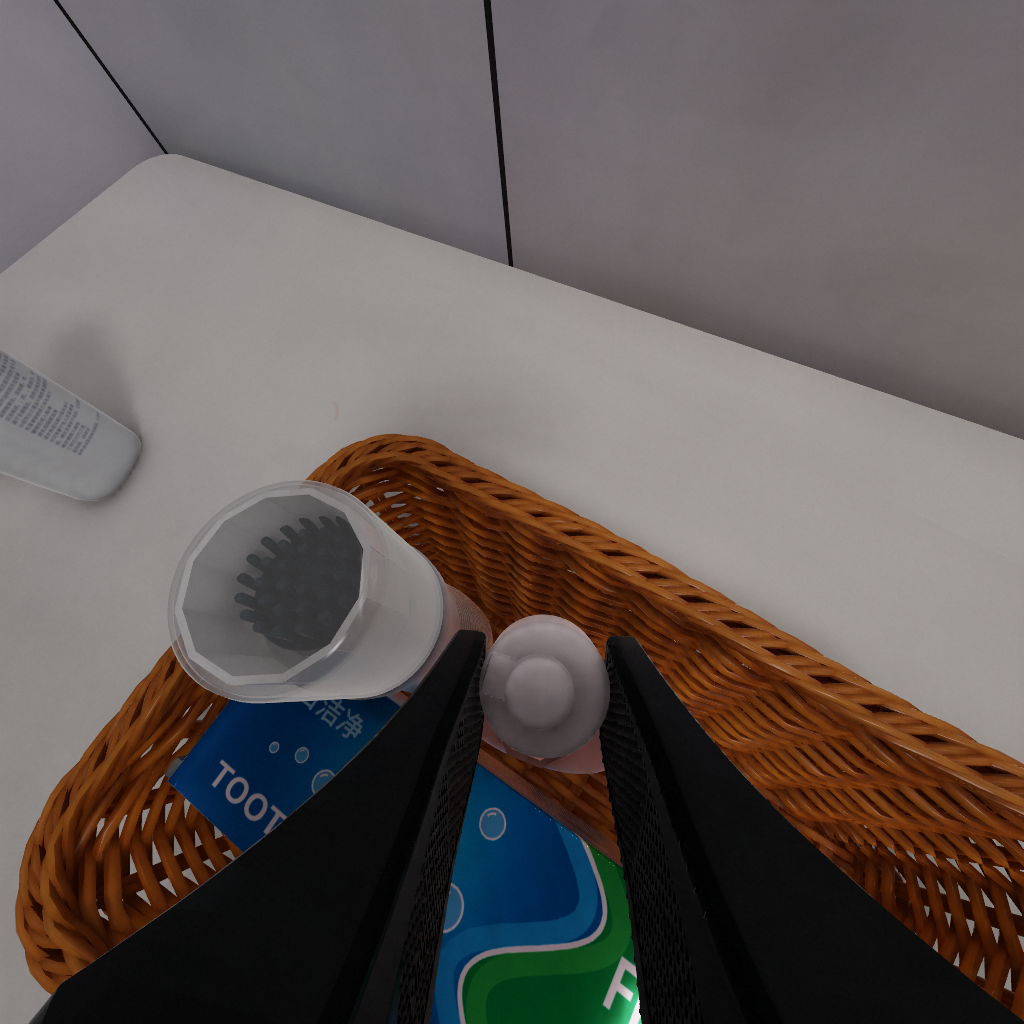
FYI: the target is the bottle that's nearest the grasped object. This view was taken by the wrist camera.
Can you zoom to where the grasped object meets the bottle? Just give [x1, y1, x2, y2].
[430, 550, 690, 810]
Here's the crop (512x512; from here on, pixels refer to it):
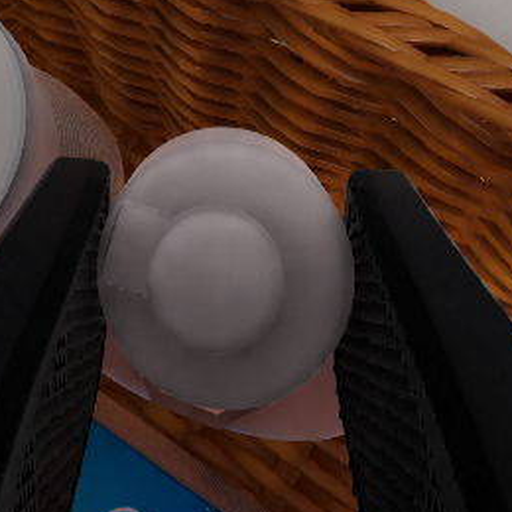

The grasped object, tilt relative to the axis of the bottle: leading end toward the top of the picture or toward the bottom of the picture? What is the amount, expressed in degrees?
14 deg up

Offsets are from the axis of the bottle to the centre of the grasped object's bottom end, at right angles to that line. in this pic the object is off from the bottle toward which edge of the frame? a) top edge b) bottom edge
a

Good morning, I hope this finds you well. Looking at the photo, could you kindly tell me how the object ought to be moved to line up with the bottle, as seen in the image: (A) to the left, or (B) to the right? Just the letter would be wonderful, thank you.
A

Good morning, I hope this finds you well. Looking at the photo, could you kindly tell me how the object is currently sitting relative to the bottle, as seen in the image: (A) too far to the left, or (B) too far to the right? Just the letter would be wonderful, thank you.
B
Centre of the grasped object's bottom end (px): (223, 239)
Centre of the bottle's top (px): (211, 330)
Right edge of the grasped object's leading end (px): (336, 239)
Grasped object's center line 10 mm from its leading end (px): (224, 263)
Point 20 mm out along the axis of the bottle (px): (204, 346)
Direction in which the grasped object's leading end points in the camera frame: [0.07, 0.13, 0.99]
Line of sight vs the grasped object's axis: 13 deg

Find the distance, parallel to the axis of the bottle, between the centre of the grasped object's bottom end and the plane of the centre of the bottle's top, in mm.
Unclear when looking along the axis: about 2 to 13 mm. A side view would settle it.
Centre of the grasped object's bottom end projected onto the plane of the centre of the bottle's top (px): (224, 240)
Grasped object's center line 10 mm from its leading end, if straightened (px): (222, 237)
